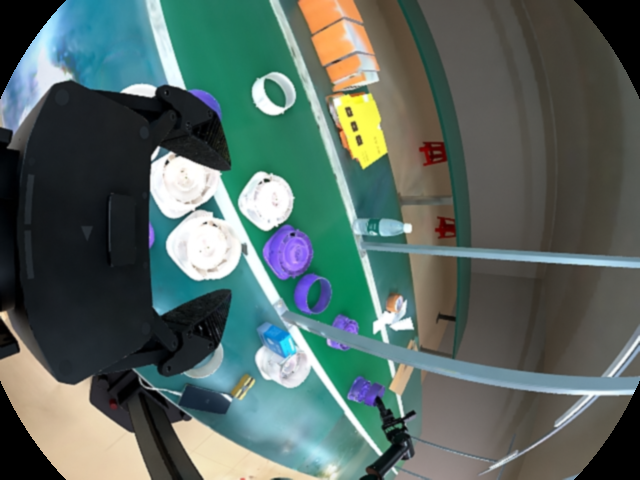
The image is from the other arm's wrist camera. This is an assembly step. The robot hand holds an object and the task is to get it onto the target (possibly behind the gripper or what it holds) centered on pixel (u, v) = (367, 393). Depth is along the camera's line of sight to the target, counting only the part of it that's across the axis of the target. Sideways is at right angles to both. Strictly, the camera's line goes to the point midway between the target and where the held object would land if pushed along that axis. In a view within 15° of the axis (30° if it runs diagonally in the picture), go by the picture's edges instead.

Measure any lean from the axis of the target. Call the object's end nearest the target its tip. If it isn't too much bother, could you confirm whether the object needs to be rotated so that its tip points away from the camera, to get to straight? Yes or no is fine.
Yes

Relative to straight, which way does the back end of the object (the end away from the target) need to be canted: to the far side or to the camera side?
Camera side
